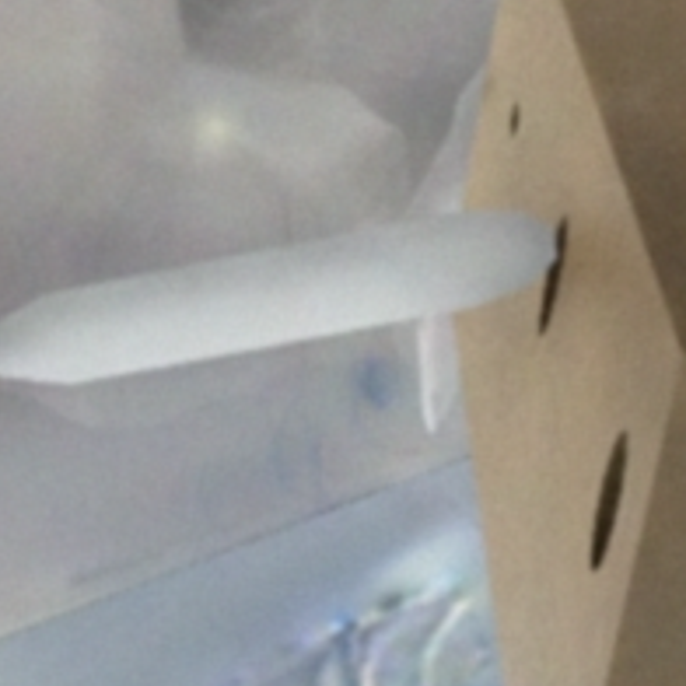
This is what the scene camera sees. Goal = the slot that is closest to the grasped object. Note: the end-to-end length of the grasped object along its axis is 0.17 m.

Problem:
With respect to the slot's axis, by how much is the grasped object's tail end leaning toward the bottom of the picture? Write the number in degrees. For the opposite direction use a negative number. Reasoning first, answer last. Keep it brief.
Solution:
Leading end at x=555, y=242
20 mm back along its center line: x=238, y=304
If it were straight, that would be at x=233, y=224
The difference has a component of 81.2 px toward the bottom of the picture
At about 16.77 px/mm, that's 81.2 / 16.77 = 4.8 mm
Its tail end leans asin(4.8 / 20) = 14° that way, so its leading end points toward the top of the picture
Final answer: 14
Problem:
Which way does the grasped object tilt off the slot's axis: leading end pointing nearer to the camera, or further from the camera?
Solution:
nearer
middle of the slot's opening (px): x=553, y=276
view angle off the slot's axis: 78°
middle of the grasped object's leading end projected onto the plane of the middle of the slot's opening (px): x=562, y=242
